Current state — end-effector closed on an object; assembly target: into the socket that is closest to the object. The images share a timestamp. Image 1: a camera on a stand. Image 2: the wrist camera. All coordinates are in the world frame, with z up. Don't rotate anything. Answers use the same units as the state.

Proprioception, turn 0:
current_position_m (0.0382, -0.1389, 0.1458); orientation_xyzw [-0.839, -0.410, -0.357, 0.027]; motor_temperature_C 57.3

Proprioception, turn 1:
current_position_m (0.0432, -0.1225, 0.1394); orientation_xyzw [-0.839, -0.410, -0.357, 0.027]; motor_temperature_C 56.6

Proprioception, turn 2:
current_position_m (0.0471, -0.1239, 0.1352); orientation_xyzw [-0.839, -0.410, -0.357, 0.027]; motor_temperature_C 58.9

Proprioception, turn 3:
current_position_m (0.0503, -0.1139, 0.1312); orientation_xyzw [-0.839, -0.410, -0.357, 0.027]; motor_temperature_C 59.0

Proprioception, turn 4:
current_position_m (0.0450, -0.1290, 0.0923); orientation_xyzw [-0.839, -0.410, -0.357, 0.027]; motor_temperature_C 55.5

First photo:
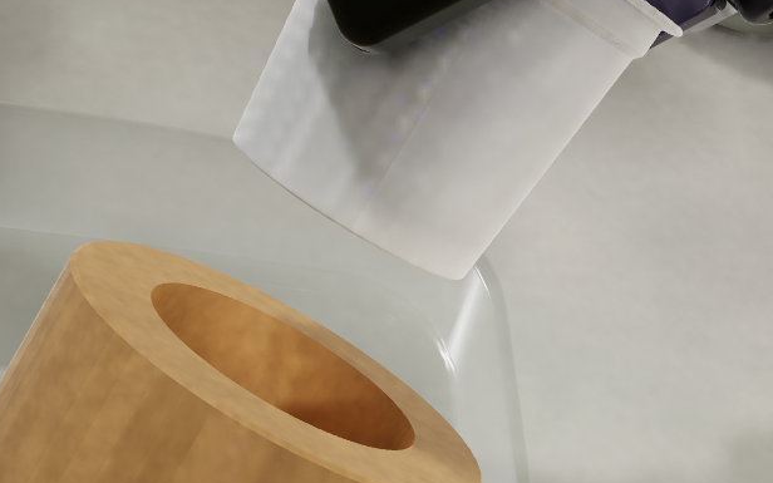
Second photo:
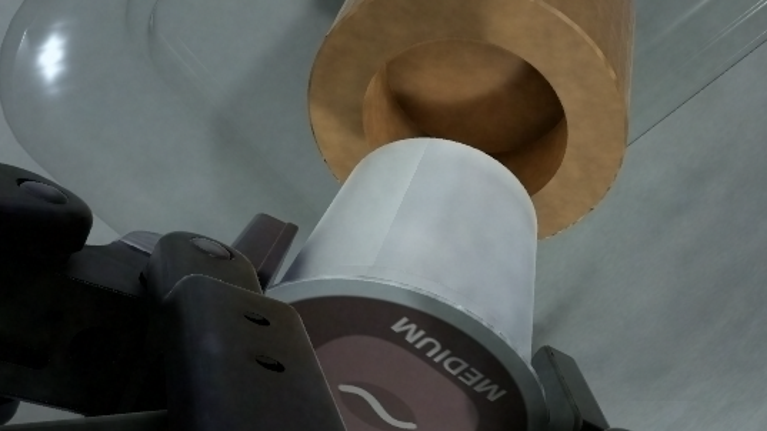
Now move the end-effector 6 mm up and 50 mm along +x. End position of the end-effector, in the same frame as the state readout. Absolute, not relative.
(0.0950, -0.1290, 0.0983)
